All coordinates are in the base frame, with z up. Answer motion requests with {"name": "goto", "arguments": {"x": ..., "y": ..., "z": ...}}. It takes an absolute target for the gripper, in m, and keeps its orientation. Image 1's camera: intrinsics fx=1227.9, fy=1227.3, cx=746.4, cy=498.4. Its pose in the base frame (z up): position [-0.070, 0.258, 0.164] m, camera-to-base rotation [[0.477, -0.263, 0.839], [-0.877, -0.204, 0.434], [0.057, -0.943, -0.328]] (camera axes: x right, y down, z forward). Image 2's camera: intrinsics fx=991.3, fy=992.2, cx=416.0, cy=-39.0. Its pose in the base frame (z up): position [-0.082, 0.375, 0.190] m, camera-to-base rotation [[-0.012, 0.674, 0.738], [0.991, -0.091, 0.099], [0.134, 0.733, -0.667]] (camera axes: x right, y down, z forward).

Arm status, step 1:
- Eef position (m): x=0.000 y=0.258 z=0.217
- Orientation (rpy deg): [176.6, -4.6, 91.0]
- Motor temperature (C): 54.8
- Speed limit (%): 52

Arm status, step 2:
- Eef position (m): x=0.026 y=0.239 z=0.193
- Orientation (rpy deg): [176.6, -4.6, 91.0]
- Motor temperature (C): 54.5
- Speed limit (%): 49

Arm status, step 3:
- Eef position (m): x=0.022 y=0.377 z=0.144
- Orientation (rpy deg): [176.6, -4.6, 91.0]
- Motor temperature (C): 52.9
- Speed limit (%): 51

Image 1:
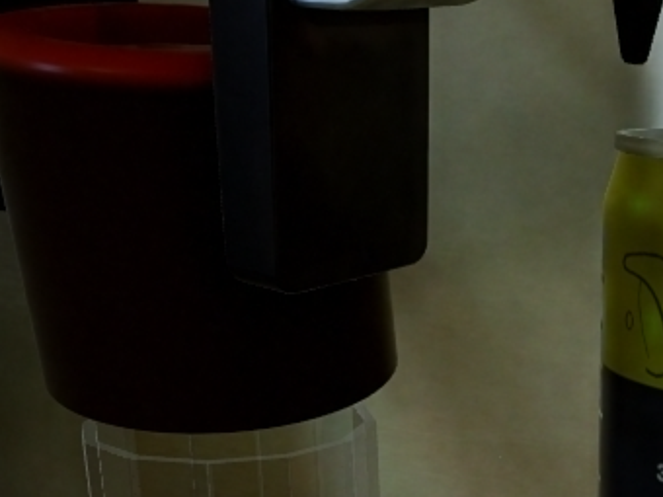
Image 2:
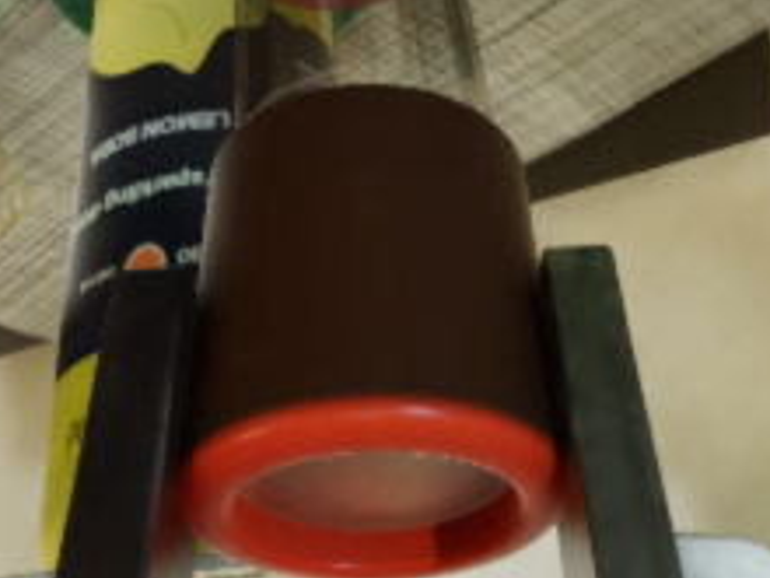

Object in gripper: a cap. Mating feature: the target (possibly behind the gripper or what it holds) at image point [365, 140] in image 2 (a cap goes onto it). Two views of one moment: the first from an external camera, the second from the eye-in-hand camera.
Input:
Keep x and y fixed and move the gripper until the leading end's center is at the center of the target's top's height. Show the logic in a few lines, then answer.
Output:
Now at x=0.022 y=0.377 z=0.144
Move by x=0.000 y=0.000 z=-0.007
x: 0.022 + 0.000 = 0.022
y: 0.377 + 0.000 = 0.377
z: 0.144 - 0.007 = 0.137
=> {"name": "goto", "arguments": {"x": 0.022, "y": 0.377, "z": 0.137}}

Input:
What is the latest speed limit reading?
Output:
51%
